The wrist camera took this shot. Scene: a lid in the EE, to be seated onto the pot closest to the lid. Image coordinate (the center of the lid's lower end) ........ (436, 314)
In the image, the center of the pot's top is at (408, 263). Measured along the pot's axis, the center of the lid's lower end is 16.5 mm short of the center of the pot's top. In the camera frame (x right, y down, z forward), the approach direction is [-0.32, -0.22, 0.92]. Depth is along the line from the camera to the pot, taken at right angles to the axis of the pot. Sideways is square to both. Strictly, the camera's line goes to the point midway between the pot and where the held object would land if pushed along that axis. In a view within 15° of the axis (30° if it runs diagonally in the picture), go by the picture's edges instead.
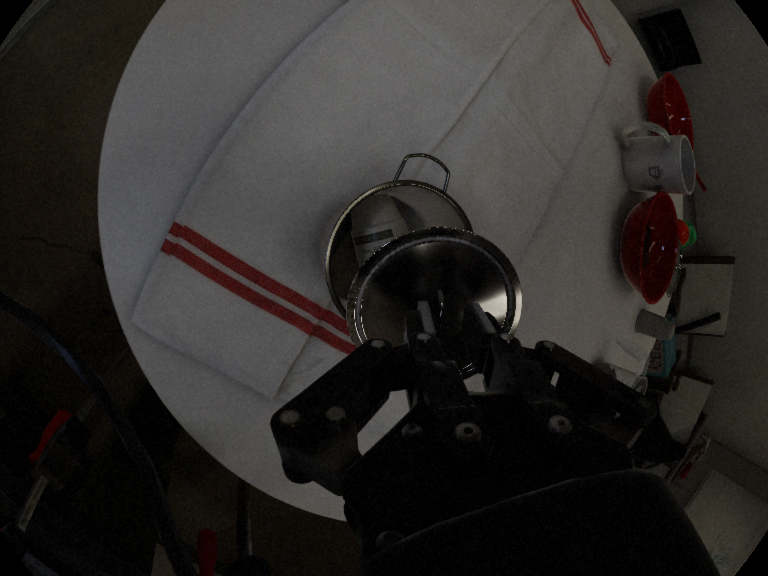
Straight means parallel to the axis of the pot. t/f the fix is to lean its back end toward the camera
false
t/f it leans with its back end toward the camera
true
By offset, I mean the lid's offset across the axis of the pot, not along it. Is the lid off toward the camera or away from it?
away
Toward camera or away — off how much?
21.7 mm away from the camera.
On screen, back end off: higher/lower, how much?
Lower, 17°
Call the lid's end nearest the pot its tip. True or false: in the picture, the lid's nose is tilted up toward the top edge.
True
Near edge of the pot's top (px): (334, 224)
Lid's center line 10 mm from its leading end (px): (438, 322)
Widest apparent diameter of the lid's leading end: 153 px
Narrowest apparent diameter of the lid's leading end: 135 px
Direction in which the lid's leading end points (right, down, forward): [0.02, -0.38, 0.92]
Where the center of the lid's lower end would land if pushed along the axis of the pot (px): (423, 306)
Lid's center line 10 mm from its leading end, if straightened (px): (445, 319)
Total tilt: 22°
